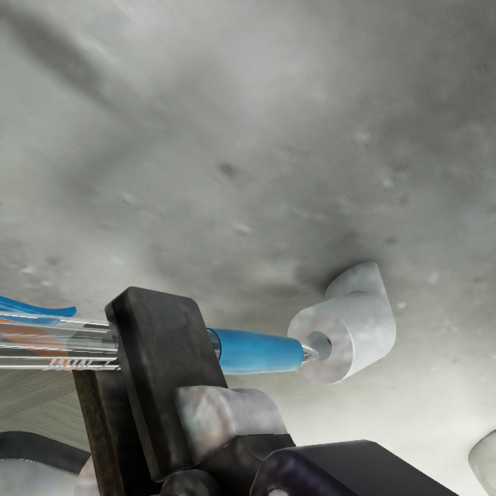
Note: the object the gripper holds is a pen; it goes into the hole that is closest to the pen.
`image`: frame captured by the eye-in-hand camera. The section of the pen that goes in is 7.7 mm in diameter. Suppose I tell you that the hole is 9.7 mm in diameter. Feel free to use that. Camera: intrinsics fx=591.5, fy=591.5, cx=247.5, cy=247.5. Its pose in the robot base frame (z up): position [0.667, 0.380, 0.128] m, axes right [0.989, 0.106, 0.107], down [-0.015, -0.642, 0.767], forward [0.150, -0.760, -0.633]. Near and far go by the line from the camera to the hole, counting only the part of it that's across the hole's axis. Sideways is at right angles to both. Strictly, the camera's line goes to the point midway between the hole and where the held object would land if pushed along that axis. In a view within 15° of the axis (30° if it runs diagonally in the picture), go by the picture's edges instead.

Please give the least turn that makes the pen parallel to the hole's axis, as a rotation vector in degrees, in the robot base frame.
[11, 7, 11]
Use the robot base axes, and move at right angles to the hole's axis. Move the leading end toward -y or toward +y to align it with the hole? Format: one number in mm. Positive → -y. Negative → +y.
-2.3
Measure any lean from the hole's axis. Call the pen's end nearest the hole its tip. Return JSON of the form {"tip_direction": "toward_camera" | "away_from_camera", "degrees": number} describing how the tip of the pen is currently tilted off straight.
{"tip_direction": "away_from_camera", "degrees": 11}
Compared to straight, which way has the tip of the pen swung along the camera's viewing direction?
Away from the camera
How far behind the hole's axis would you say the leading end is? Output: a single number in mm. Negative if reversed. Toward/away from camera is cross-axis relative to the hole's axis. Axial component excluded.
1.9
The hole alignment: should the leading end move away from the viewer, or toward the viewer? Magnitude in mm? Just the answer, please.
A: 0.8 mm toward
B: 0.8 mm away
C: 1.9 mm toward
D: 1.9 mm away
C
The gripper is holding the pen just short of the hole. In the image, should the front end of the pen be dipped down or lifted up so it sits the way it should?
up
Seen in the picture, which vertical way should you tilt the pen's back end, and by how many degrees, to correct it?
Down, 13°
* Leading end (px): x=313, y=355
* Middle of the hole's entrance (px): x=318, y=345
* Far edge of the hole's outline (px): x=307, y=350
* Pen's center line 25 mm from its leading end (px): x=270, y=353
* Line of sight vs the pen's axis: 30°
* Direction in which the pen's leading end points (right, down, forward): [0.59, 0.17, 0.79]
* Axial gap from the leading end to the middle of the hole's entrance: 2.0 mm
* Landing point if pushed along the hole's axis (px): x=317, y=353
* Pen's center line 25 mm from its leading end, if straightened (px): x=265, y=378
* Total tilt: 17°
